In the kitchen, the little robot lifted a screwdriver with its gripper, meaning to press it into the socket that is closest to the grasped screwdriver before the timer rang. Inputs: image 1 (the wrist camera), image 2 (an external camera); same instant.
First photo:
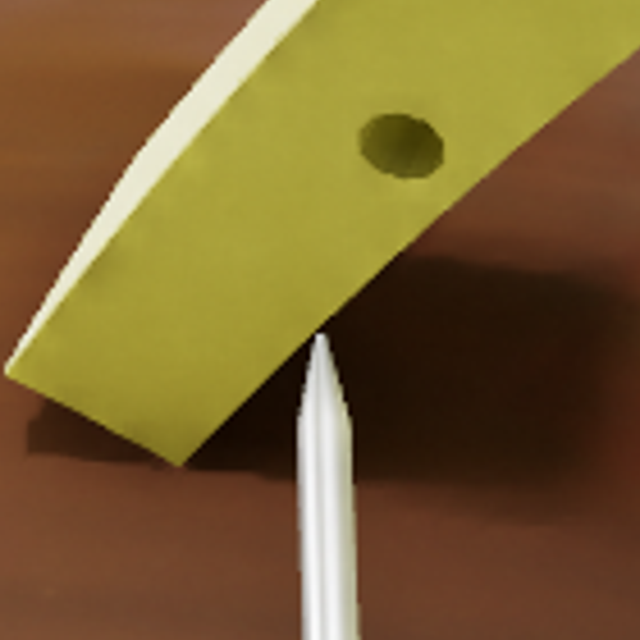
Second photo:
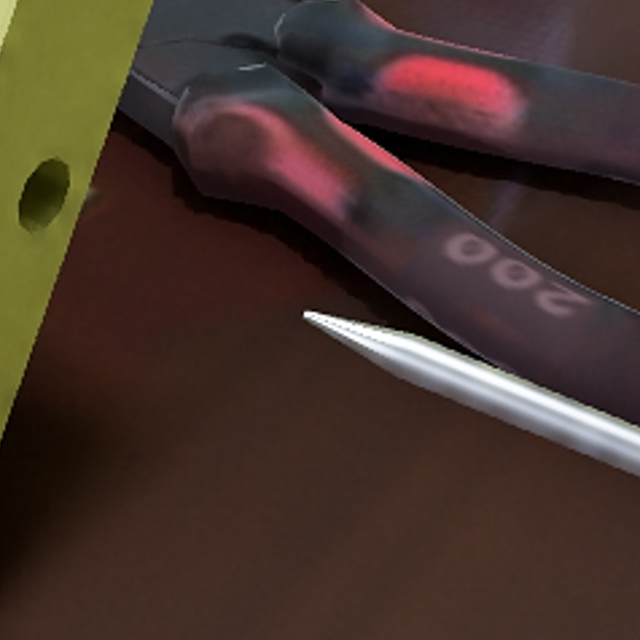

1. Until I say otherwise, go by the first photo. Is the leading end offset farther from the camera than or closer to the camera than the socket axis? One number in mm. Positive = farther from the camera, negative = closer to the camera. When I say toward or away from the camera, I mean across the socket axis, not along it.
1.4
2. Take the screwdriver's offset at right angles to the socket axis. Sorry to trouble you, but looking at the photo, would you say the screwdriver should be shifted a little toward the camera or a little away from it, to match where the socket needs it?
toward
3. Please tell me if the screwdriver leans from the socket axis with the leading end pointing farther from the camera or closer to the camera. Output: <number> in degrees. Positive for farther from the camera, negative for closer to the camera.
-8
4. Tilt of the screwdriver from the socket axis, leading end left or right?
left
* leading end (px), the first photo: (320, 336)
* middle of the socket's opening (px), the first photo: (401, 146)
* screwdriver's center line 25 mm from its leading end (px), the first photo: (328, 563)
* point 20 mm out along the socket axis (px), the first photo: (348, 252)
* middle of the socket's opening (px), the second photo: (44, 194)
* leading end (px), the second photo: (304, 314)
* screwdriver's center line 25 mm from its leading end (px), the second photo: (538, 410)
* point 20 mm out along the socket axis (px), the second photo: (204, 262)
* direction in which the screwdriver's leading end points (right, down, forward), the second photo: [-0.92, -0.38, -0.01]
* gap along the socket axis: 31.5 mm
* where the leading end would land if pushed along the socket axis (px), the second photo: (48, 205)
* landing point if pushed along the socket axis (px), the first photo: (406, 160)
